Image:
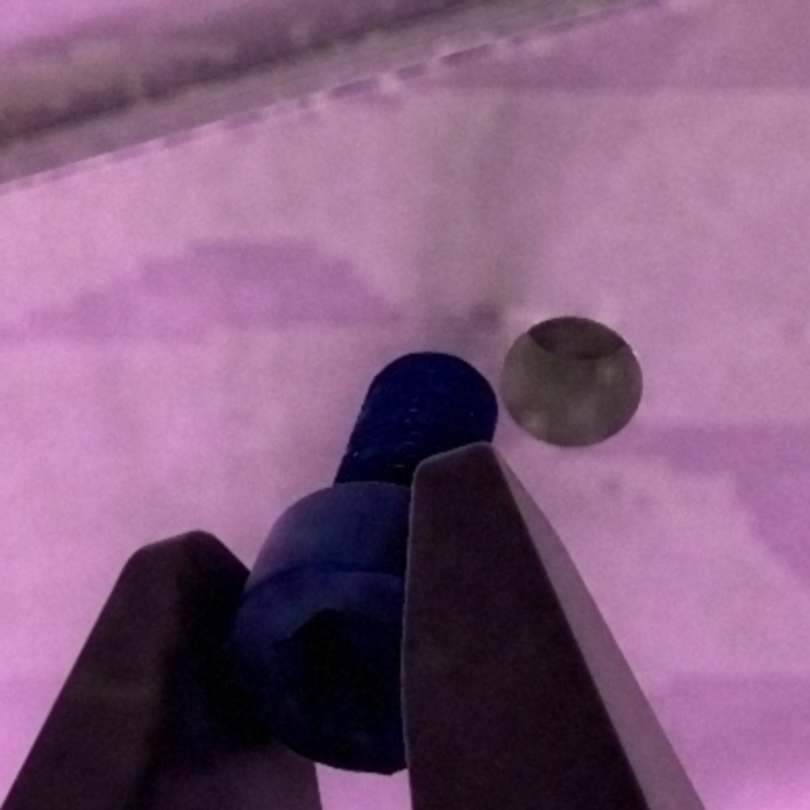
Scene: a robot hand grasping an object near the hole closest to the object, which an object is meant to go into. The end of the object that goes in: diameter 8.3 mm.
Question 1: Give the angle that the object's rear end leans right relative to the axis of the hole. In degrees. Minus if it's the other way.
-1

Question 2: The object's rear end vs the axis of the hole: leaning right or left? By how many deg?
1° left

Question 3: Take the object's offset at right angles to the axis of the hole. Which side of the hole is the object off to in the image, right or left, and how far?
Left, 8 mm

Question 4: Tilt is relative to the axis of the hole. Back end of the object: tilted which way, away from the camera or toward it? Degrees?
Away from the camera, 2°

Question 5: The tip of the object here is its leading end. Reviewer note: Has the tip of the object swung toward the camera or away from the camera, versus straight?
The tip has swung 2° toward the camera.

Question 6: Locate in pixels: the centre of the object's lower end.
(432, 407)

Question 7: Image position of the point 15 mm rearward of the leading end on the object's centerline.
(391, 530)

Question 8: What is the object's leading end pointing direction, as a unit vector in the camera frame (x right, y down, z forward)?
[0.19, -0.45, 0.87]

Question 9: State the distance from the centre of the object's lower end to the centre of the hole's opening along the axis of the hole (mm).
5

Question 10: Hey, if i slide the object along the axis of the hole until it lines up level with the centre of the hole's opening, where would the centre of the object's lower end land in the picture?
(442, 372)
